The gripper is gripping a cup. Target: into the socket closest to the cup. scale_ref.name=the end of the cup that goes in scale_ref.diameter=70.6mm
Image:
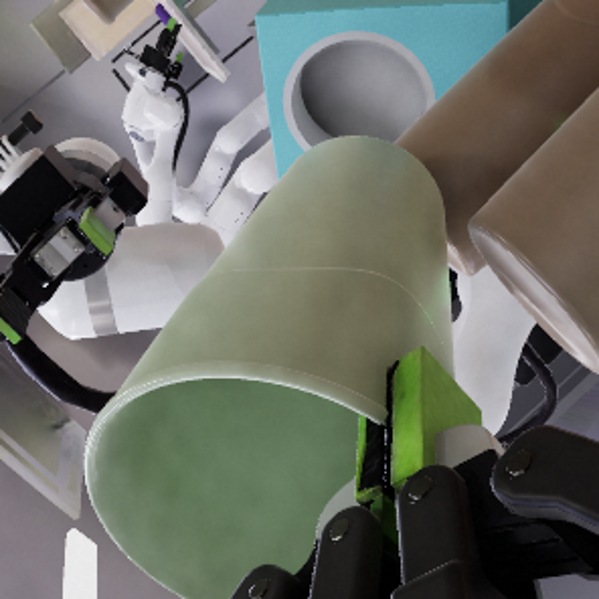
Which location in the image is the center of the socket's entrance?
(358, 105)

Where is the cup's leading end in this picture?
(360, 213)

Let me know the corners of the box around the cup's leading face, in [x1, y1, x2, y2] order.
[279, 134, 444, 285]

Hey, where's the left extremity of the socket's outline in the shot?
(292, 90)

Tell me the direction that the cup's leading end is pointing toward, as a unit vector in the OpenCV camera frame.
[0.03, -0.44, 0.90]

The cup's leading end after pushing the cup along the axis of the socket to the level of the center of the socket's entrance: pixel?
(380, 106)

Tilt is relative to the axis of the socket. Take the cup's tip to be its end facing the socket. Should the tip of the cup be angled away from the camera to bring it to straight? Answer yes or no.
no

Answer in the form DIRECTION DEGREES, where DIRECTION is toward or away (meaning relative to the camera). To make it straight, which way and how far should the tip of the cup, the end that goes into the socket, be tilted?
toward 2

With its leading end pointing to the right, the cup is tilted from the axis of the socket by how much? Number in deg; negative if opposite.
+3

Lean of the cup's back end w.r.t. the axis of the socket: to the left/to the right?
left
